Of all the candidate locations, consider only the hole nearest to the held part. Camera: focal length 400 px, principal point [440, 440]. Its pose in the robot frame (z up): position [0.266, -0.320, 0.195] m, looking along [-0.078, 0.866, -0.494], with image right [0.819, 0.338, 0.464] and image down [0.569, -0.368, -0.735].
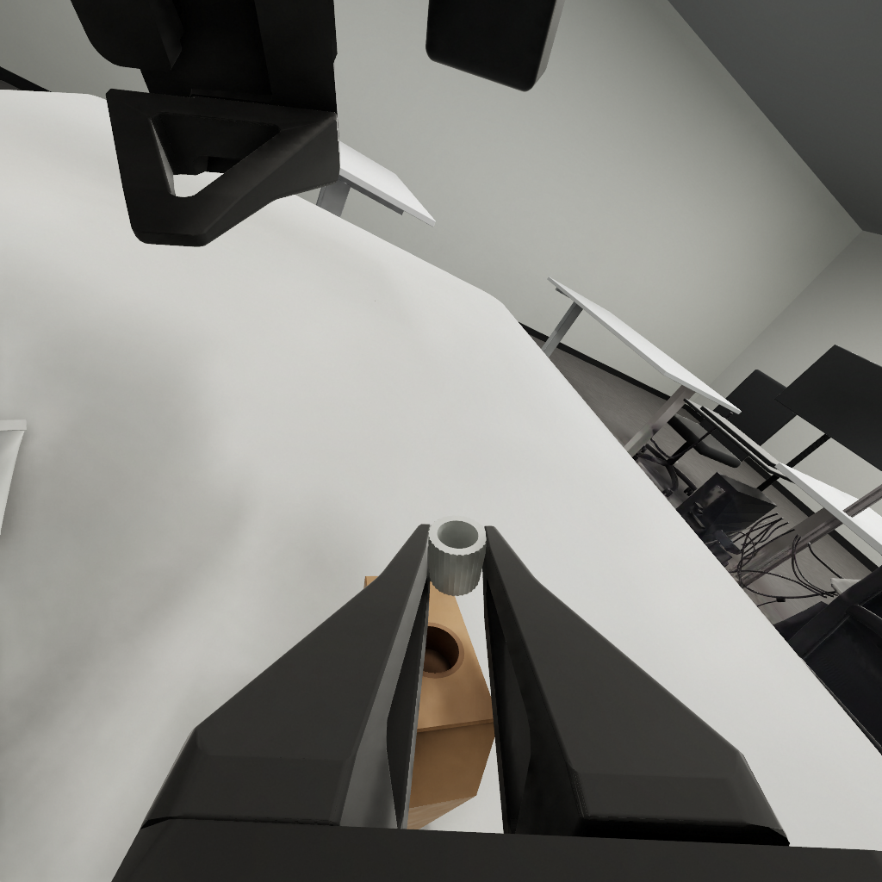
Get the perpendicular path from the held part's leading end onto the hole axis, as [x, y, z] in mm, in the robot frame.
[-1.5, -3.8, -0.2]

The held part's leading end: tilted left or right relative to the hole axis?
Right

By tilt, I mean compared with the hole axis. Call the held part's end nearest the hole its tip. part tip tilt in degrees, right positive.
6

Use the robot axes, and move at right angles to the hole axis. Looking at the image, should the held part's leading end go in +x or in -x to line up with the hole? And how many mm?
2 mm -x

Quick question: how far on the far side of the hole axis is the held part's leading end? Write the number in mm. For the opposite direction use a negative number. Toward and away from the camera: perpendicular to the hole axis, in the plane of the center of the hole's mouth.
3

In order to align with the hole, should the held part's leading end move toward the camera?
Yes

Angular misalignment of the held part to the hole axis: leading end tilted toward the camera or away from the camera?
Away

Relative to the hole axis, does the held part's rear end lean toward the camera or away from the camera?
Toward

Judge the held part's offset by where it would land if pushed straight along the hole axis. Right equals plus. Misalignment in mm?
2 mm

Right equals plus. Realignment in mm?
-2 mm

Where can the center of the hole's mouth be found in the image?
[431, 648]

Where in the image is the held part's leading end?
[454, 577]

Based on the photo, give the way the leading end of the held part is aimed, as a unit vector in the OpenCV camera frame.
[-0.04, 0.88, 0.47]

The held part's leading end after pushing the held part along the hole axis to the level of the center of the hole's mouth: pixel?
[440, 640]

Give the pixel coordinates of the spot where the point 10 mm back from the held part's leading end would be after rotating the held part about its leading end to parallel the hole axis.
[460, 548]

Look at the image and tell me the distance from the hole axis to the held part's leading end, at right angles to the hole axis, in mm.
4
